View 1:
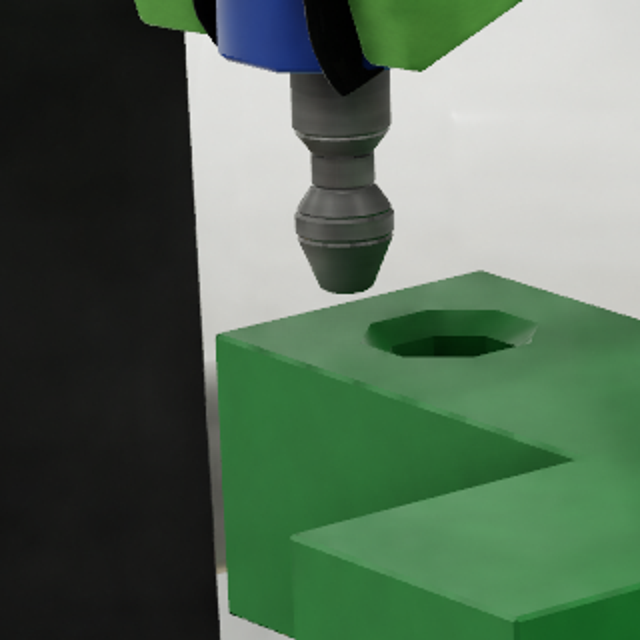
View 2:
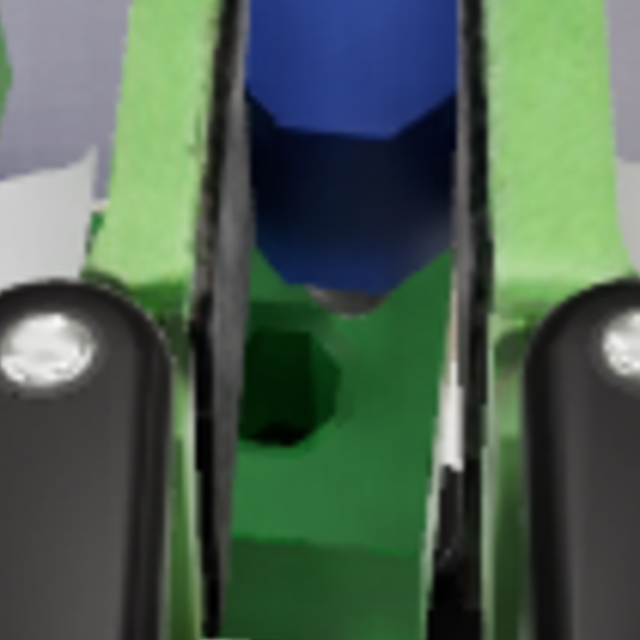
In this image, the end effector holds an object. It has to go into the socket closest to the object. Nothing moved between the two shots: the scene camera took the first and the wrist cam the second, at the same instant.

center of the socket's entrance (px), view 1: x=449, y=333
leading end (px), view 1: x=346, y=289
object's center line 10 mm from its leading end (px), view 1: x=342, y=149
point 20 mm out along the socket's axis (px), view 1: x=438, y=56
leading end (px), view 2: x=349, y=296
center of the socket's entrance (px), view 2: x=276, y=377
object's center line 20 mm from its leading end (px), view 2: x=350, y=163
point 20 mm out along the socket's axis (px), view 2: x=264, y=242
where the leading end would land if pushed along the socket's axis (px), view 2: x=350, y=317
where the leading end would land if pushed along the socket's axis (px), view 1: x=348, y=334
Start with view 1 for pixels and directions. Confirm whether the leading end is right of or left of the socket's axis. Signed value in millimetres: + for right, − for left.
-7.1
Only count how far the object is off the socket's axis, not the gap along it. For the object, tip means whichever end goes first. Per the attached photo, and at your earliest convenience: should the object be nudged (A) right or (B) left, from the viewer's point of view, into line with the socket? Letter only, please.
A
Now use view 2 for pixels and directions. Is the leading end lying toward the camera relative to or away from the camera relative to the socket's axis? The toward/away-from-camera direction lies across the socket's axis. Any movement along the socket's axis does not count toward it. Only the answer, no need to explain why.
away
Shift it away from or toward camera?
Toward
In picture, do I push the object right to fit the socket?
No
